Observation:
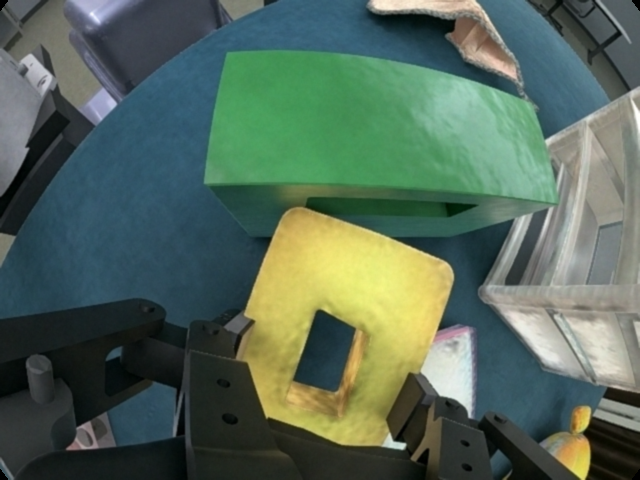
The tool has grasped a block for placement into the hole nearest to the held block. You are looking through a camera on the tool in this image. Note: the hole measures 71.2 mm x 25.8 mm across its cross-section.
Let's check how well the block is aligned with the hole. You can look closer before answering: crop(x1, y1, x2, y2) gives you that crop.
crop(170, 130, 520, 480)
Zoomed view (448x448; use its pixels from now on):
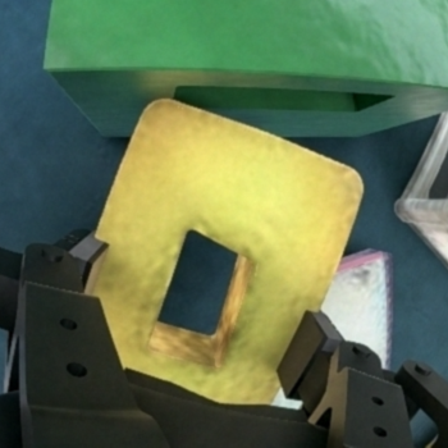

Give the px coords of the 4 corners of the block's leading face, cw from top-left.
(160, 93), (358, 165), (327, 167), (165, 109)

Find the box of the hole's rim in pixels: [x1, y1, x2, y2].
[170, 85, 397, 112]

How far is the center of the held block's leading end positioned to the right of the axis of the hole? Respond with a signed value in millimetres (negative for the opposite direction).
-10.0

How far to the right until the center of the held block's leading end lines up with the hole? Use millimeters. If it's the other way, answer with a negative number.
10.0

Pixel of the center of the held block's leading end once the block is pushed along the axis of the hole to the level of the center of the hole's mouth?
(254, 101)

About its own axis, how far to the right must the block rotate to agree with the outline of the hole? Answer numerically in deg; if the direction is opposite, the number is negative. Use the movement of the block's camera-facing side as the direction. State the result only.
5

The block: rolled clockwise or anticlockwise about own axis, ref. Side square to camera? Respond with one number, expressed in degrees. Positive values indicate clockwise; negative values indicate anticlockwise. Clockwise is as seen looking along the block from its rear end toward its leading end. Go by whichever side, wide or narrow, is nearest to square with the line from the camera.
9

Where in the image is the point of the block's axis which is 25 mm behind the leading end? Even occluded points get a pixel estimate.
(230, 211)

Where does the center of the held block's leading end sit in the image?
(256, 135)

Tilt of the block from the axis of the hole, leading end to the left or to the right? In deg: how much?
right, 20 degrees

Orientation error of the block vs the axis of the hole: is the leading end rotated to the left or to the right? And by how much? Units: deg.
right, 20 degrees

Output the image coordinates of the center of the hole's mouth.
(285, 100)
